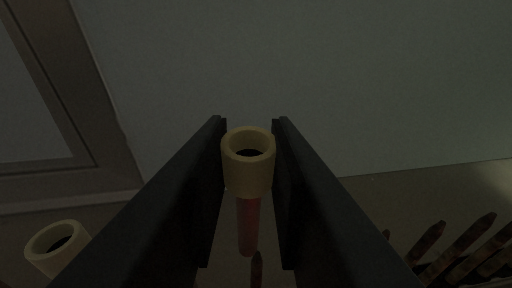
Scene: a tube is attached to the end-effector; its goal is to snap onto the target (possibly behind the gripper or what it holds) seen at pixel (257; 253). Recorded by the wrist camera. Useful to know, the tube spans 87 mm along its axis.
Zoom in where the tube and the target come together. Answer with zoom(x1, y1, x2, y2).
zoom(190, 180, 290, 280)
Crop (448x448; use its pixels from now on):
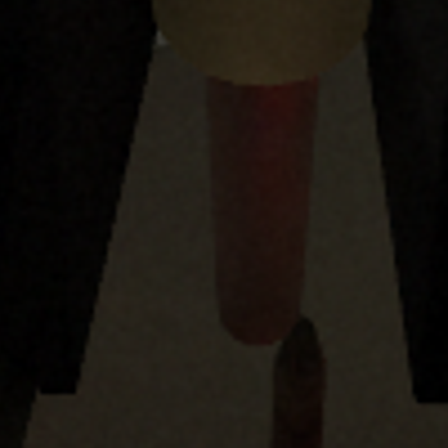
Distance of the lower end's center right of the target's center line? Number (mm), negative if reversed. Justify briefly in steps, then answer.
Lower end at [259, 301], target at [301, 328]
Gap along the axis ≈ 14.1 mm
Pushed straight on, it lands at [259, 352]
Its miss has a component of 41.3 px left
Scale that way ≈ 6.54 px/mm
Offset = 41.3 / 6.54 = 6.3 mm
=> -6.3
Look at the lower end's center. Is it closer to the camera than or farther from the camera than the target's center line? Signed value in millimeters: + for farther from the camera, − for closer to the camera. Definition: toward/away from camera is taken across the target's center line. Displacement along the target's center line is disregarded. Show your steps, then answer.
Lower end at [259, 301], target at [301, 328]
Gap along the axis ≈ 14.1 mm
Pushed straight on, it lands at [259, 352]
Its miss has a component of 24.6 px closer to the camera
Scale that way ≈ 6.65 px/mm
Offset = 24.6 / 6.65 = 3.7 mm
=> -3.7
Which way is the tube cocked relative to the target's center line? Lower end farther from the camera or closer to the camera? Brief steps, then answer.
If it were straight, the tube would be seen about 29° from end-on
It's seen about 24° from end-on
Its top leans 29 - 24 = 5° closer to the camera, so its lower end points farther from the camera
=> farther
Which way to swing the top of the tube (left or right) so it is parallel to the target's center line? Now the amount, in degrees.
1 deg left
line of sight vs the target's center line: 28 deg
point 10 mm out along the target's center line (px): [303, 292]
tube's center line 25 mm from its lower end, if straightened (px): [259, 194]
